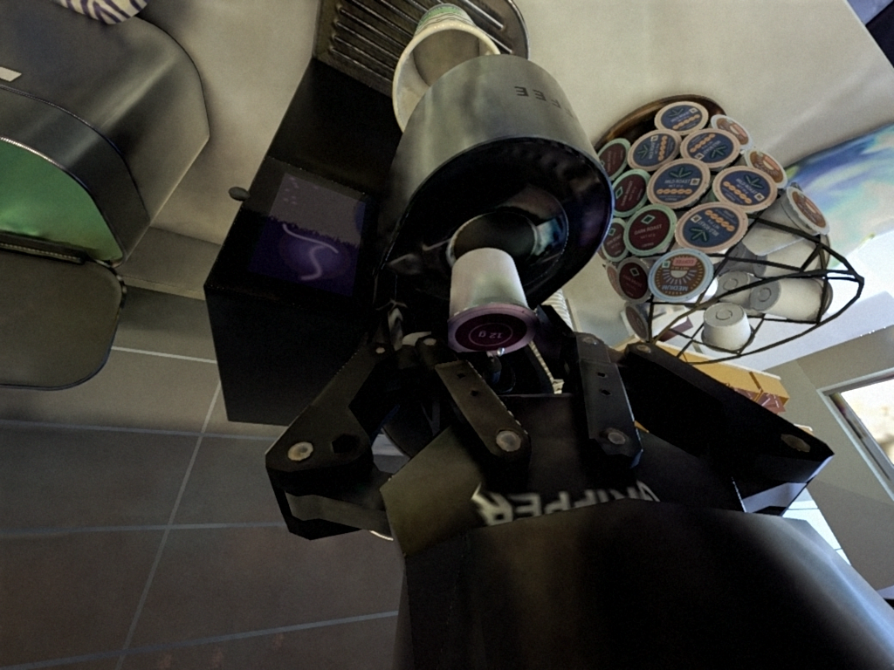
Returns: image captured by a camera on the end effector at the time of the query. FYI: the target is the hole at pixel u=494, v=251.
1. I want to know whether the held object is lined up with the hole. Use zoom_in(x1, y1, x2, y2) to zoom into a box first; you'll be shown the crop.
zoom_in(380, 140, 610, 370)
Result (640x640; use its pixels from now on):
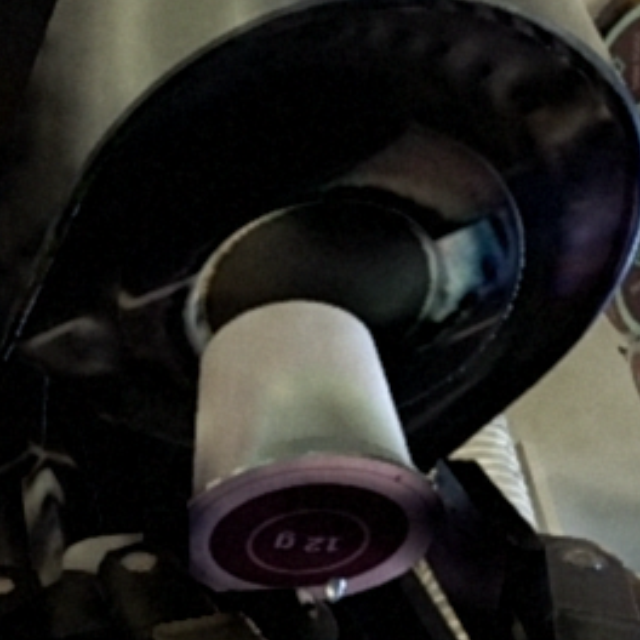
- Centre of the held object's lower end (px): (286, 363)
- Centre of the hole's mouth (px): (318, 309)
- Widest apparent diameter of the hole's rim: 261 px
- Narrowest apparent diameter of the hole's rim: 188 px
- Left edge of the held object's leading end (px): (201, 379)
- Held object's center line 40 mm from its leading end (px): (306, 521)
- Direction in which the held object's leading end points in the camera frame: [-0.03, -0.85, 0.52]
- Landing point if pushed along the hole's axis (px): (281, 332)
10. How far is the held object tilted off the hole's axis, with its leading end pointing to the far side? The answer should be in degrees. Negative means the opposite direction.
-0.4
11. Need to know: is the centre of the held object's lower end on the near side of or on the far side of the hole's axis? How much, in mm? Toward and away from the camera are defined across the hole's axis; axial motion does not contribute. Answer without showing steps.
Far side, 4.5 mm
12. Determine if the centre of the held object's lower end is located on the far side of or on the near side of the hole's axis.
Far side
